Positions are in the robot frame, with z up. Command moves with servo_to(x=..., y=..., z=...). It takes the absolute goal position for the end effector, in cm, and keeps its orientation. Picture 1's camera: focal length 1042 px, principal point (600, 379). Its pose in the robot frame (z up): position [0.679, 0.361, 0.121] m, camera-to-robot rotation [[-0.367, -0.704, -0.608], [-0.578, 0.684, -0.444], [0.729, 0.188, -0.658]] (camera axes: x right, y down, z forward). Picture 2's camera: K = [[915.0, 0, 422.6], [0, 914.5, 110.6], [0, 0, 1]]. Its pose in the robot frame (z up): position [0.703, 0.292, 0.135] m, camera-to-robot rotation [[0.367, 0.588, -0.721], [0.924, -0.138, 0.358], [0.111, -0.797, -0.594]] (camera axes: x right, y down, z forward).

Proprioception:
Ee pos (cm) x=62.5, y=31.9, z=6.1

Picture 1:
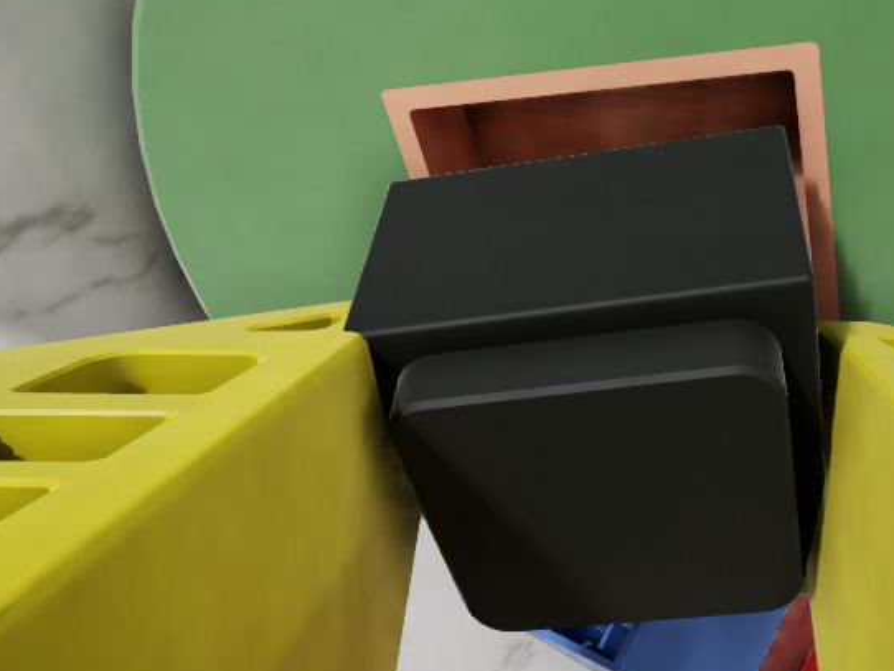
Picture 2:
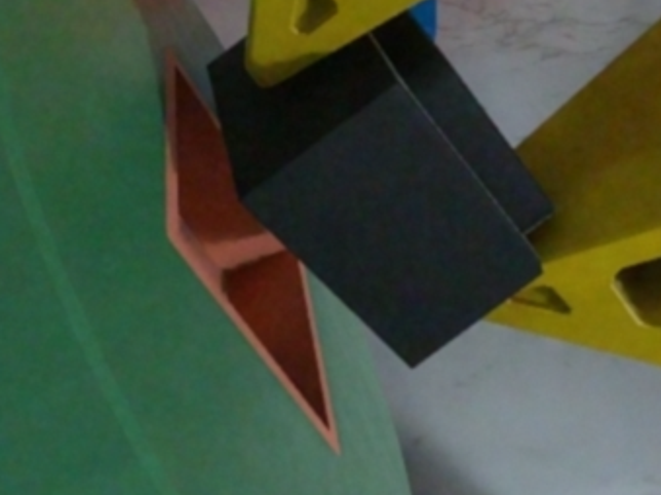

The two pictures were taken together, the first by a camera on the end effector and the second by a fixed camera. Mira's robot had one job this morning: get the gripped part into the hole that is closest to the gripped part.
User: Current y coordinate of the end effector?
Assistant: 31.9
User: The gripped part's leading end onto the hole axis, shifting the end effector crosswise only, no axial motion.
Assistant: servo_to(x=62.5, y=31.9, z=6.1)
